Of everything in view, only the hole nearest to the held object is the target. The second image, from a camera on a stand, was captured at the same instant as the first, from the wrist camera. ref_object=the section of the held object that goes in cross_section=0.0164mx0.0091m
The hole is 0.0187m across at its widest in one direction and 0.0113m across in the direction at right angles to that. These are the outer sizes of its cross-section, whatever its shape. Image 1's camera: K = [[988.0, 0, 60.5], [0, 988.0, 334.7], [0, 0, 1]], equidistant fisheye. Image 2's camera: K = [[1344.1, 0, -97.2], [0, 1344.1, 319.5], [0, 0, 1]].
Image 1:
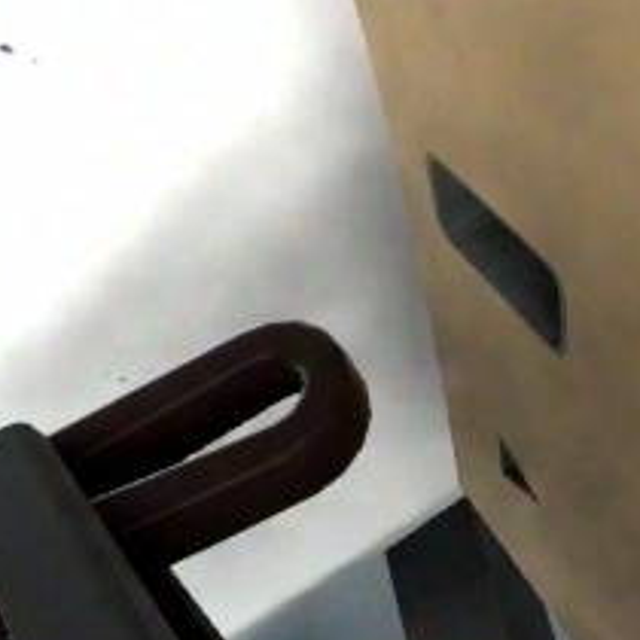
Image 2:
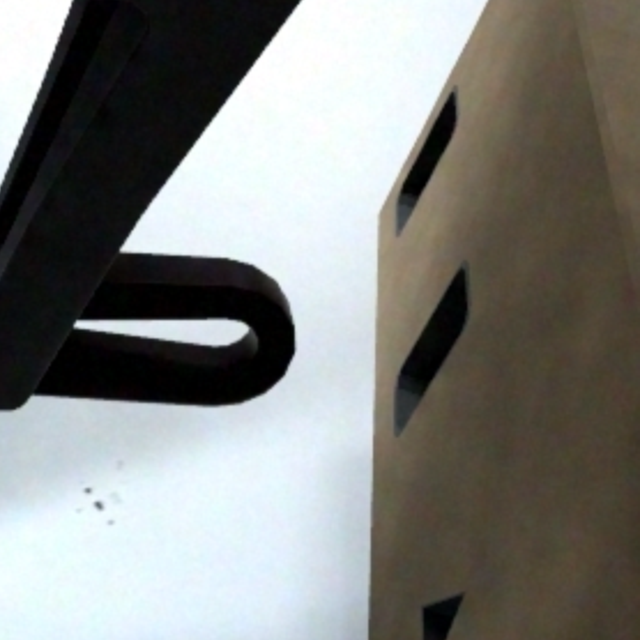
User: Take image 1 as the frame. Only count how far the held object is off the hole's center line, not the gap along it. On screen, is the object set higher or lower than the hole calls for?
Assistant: lower
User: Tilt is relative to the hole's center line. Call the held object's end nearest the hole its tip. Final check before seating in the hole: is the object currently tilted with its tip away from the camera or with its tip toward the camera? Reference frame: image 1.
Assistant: It is tilted with its tip 14° toward the camera.
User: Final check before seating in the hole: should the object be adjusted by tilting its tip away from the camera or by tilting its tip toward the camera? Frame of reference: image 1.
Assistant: It should be adjusted by tilting its tip 14° away from the camera.
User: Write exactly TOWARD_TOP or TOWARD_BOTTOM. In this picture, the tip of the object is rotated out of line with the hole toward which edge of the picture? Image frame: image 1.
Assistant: TOWARD_BOTTOM
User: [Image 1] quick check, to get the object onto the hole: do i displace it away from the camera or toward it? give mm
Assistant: toward the camera, 4.2 mm
